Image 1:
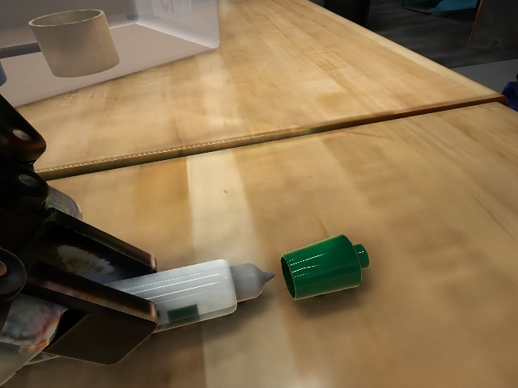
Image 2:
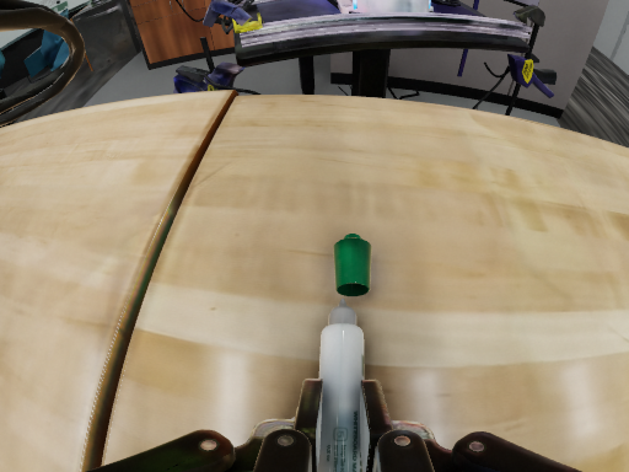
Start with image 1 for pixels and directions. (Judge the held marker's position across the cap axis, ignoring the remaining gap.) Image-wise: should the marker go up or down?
Down
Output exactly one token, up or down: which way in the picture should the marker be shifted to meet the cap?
down
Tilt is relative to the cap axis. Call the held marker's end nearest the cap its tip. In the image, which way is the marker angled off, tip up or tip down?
Tip down
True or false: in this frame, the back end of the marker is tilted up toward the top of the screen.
True
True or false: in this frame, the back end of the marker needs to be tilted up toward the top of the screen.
False
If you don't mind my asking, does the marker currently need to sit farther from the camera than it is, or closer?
closer
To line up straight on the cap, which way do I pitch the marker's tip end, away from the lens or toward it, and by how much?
Toward the lens, 4°
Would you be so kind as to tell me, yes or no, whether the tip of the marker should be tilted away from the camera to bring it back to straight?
No
